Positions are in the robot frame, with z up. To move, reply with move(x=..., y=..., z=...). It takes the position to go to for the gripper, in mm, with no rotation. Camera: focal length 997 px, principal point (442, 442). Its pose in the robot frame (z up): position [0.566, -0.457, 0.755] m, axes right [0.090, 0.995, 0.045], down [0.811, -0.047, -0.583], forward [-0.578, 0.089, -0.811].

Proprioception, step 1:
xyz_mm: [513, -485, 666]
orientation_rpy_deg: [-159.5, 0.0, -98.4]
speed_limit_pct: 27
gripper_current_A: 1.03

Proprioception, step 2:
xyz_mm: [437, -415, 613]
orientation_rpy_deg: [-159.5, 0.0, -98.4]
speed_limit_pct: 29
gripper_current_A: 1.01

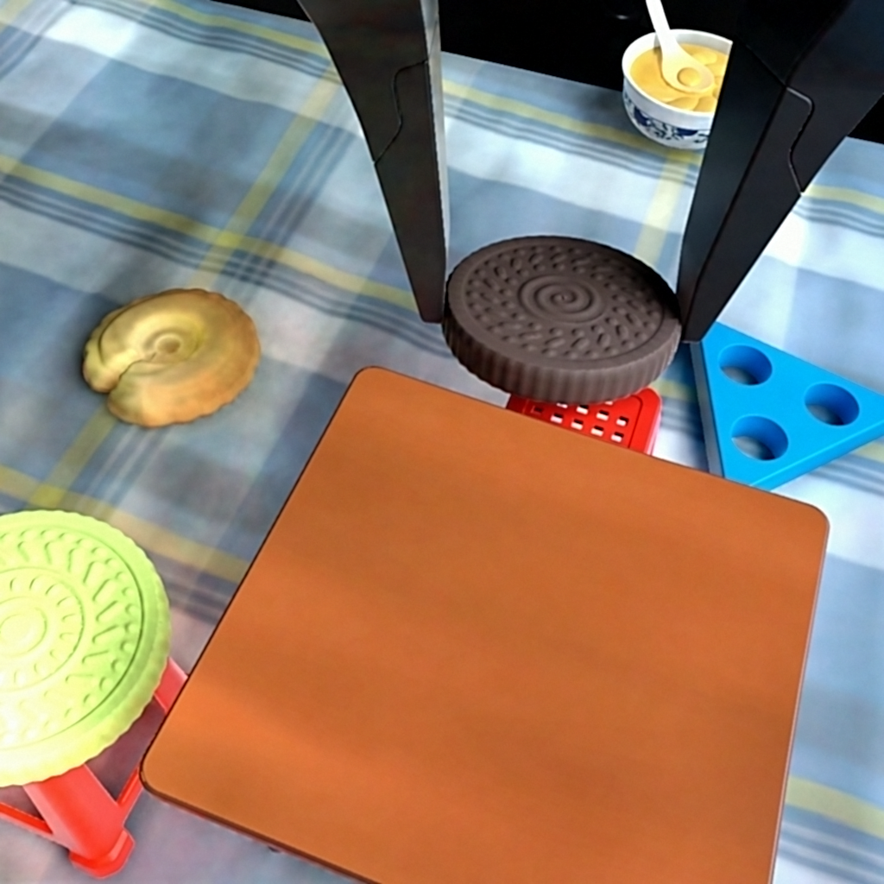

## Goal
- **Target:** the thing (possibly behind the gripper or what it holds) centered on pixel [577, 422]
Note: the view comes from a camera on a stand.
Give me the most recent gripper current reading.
1.01 A

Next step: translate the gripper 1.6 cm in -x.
move(x=421, y=-415, z=613)
